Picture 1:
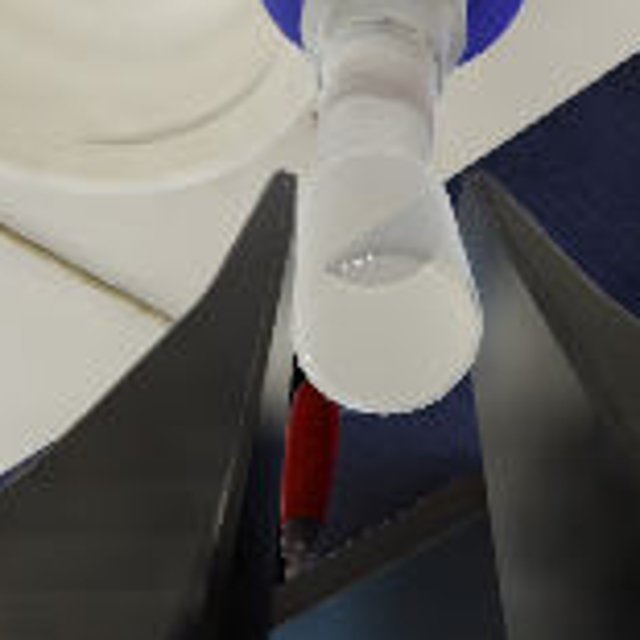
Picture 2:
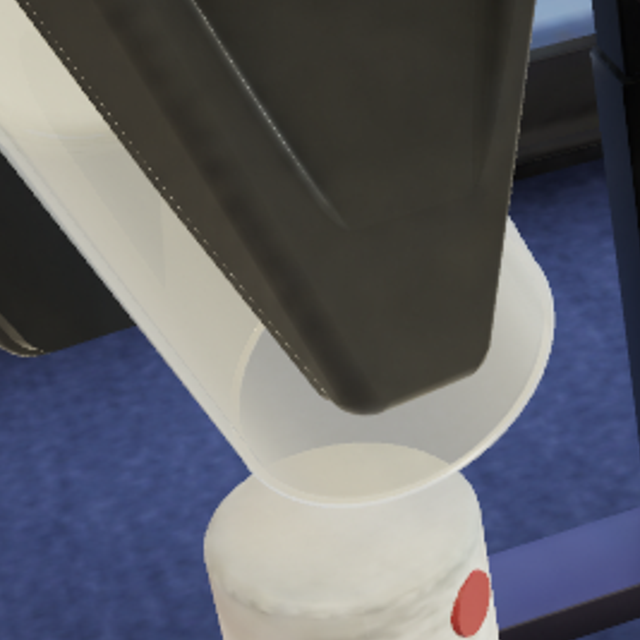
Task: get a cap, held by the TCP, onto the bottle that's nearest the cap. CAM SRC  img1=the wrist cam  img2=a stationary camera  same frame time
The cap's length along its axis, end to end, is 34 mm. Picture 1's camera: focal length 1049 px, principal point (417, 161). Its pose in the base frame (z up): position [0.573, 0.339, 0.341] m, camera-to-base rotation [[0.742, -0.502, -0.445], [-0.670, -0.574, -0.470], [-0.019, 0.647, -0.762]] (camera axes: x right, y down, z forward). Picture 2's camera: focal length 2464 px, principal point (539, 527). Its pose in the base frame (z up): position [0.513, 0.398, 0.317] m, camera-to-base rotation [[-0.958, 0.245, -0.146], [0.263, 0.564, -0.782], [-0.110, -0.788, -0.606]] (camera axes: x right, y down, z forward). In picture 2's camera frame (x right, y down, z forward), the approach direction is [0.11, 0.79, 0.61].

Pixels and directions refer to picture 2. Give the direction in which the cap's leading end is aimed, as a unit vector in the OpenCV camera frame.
[0.36, 0.54, 0.77]

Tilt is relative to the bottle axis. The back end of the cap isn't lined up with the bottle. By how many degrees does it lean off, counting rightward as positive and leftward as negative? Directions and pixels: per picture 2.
-17°

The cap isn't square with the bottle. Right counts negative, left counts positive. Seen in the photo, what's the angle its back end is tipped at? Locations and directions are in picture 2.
17°

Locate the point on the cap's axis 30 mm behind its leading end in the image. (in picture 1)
(386, 318)

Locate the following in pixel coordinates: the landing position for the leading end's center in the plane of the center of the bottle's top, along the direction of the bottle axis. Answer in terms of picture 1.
(376, 191)

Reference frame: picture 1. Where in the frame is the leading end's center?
(374, 220)

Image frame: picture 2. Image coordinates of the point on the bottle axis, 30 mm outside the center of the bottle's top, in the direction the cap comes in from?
(253, 84)

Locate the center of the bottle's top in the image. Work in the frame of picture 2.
(340, 517)

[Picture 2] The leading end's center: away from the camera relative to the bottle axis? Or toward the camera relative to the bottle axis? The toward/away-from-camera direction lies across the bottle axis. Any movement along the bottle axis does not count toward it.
away

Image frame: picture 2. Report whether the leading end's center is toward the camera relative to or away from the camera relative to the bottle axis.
away

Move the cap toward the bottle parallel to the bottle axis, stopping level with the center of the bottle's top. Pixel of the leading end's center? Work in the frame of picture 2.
(403, 440)

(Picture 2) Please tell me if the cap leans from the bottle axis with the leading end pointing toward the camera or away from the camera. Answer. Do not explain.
away

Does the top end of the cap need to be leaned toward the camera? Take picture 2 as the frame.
No

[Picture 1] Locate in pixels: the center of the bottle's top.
(373, 147)

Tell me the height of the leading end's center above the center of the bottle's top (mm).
6 mm

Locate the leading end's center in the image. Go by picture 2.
(389, 360)

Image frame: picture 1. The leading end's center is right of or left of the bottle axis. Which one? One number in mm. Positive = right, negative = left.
+1
